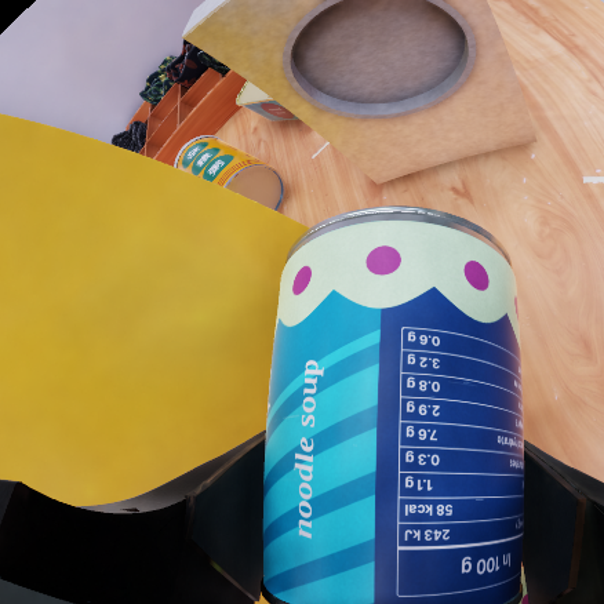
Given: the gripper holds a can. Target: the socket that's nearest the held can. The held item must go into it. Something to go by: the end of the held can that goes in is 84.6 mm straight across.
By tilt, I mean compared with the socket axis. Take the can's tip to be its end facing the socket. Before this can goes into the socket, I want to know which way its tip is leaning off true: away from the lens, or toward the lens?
Away from the lens
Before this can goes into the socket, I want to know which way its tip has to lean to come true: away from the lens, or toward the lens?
Toward the lens
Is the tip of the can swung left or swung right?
It's swung right.
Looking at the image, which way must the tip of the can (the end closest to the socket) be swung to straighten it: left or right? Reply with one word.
left
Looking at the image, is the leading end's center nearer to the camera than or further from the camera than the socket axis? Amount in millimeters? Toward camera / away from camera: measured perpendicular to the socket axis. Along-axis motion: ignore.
Nearer, 0.7 mm
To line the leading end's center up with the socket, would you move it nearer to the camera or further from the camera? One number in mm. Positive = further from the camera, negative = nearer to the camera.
0.7
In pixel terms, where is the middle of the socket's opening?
(379, 60)
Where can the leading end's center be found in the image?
(398, 275)
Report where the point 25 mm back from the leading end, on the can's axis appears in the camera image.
(396, 336)
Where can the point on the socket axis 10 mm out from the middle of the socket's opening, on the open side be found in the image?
(380, 71)
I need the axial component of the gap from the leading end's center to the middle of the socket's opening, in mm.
131.0 mm
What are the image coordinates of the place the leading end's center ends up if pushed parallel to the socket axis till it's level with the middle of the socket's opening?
(379, 59)
